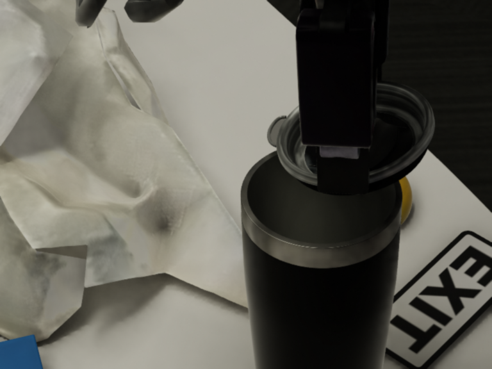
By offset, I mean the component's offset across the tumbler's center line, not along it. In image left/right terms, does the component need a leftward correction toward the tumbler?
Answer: Yes
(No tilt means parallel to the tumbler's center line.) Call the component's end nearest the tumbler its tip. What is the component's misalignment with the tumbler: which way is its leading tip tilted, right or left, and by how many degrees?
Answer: Right, 13 degrees
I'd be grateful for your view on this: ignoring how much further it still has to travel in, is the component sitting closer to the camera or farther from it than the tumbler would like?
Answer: farther
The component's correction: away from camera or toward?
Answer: Toward the camera.
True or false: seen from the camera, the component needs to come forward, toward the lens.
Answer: True
